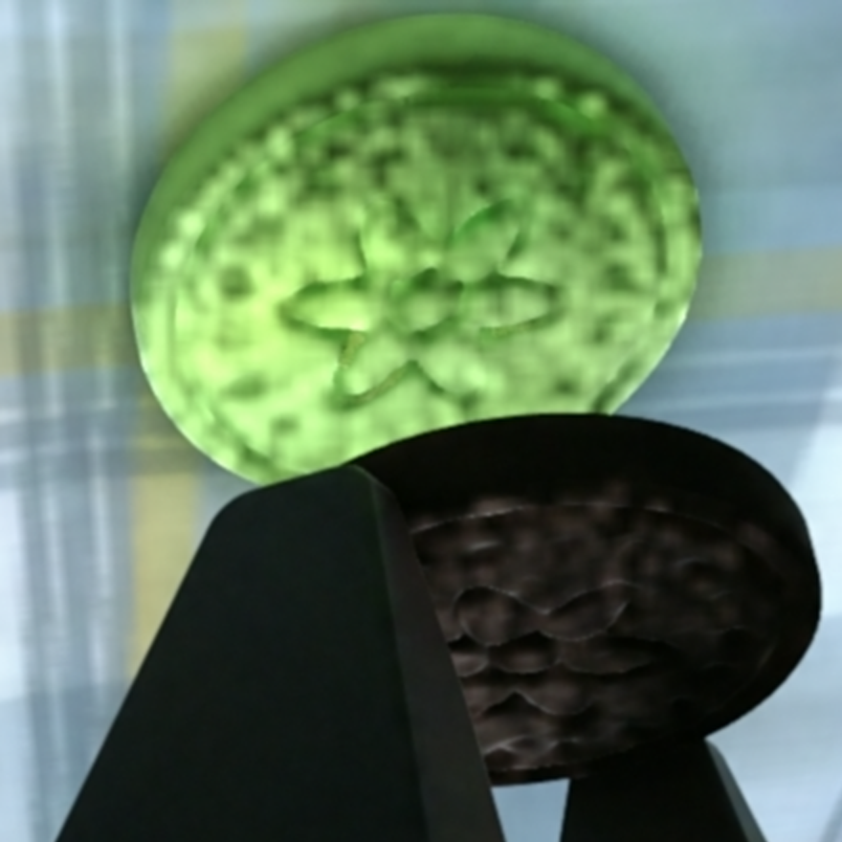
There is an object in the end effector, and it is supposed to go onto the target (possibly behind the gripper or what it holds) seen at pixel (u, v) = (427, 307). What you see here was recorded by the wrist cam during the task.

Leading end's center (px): (517, 582)
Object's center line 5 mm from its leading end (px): (528, 645)
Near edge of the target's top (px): (350, 75)
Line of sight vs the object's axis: 60.5°
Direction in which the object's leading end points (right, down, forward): [-0.12, -0.86, 0.49]
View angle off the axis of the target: 41.5°
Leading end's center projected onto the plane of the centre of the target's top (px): (438, 342)
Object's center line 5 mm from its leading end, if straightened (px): (535, 635)
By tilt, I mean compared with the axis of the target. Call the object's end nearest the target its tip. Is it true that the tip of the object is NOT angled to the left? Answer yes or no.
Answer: yes
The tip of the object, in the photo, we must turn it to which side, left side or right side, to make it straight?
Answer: left
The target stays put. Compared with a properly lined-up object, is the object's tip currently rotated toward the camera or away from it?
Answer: The tip is rotated 10.7° toward the camera.
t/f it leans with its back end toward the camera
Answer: false
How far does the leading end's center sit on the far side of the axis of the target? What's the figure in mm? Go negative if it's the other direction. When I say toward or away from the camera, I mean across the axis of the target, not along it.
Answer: 4
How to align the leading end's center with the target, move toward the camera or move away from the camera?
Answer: Toward
